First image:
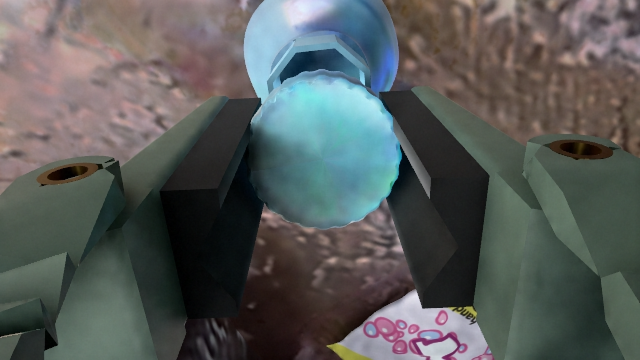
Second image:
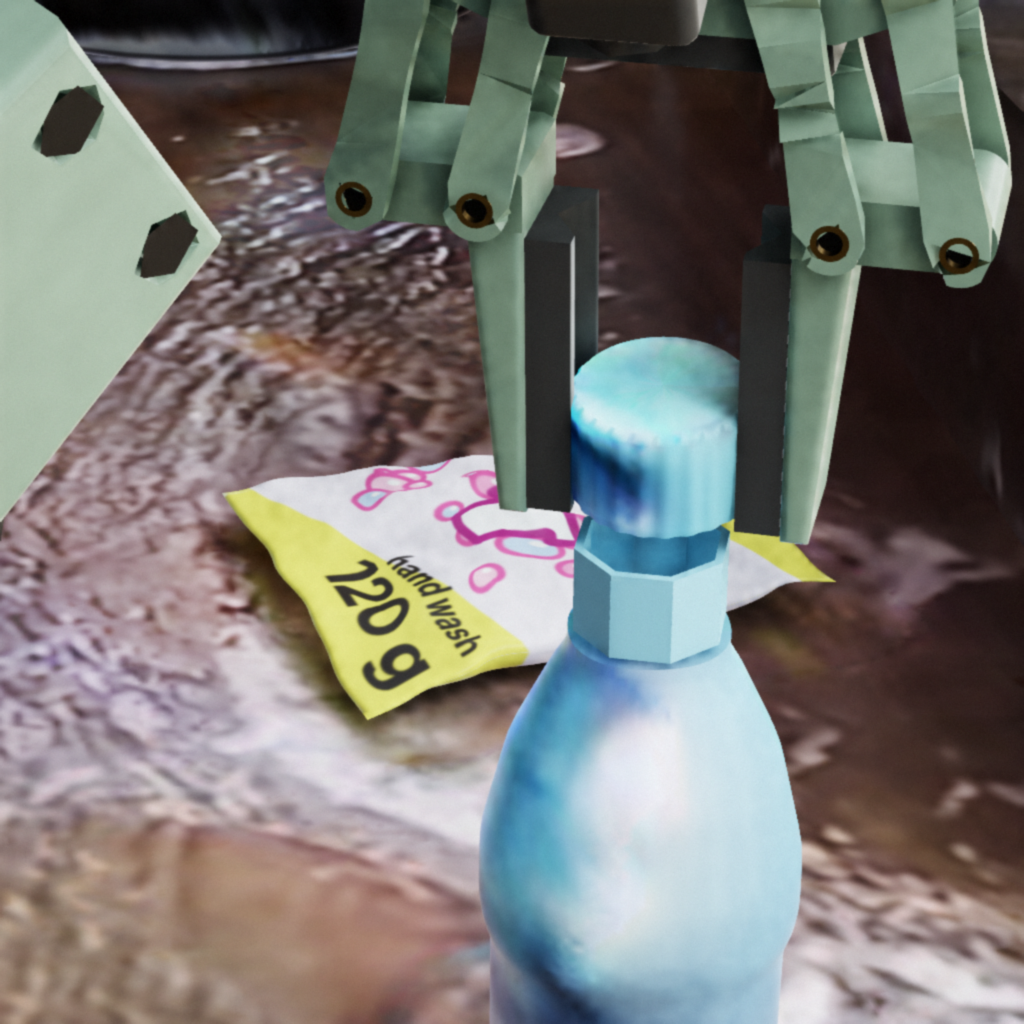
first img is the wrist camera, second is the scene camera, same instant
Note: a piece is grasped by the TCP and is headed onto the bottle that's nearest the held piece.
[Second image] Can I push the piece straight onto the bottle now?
Not yet. Tilt the piece's tail end 7° away from the camera, pivoting on its leading end. Shift the piece 1 mm left and 8 mm toward the camera. Then guide it straight on.
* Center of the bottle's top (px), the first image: [320, 96]
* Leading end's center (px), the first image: [322, 137]
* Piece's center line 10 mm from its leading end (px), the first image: [322, 147]
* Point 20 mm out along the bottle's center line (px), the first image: [320, 121]
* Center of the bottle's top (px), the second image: [652, 539]
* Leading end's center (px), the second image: [662, 482]
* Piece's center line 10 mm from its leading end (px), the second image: [662, 433]
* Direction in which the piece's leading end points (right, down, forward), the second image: [0.04, 0.80, 0.60]
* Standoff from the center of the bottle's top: 6 mm
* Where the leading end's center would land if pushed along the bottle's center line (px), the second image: [661, 515]
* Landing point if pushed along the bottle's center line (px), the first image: [322, 129]
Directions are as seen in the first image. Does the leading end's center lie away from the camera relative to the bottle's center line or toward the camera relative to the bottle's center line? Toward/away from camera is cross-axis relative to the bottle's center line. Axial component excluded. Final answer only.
Away
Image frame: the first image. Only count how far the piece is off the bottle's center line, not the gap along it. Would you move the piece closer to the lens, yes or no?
Yes
